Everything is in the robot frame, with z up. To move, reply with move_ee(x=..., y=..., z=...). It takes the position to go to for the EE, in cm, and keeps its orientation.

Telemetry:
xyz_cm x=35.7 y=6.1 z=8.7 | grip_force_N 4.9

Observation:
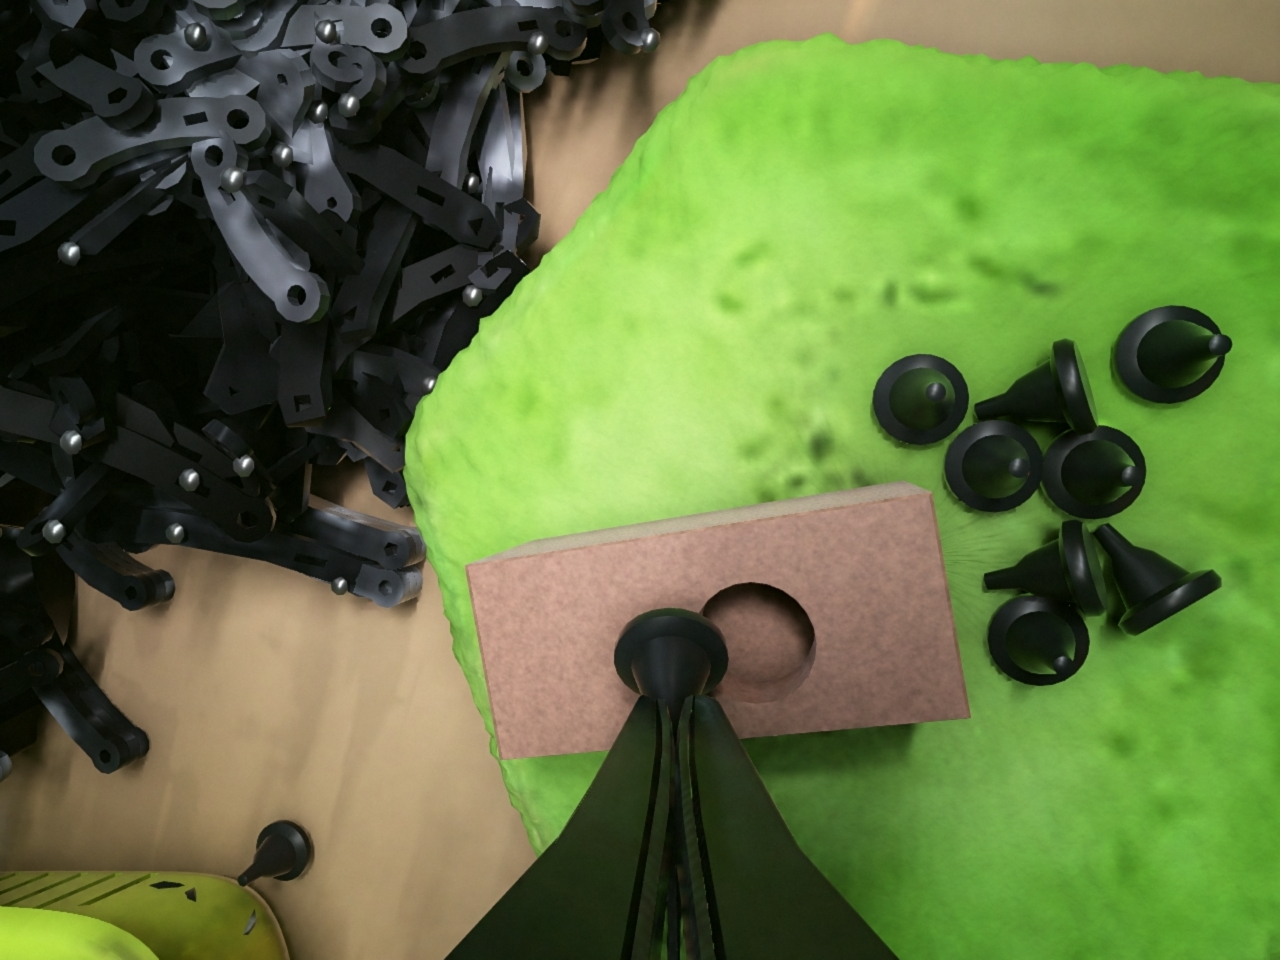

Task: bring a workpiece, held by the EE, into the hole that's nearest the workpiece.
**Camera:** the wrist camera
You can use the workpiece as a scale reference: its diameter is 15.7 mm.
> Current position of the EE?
x=35.7 y=6.1 z=8.7
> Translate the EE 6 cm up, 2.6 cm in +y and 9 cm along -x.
move_ee(x=26.7, y=8.7, z=14.7)
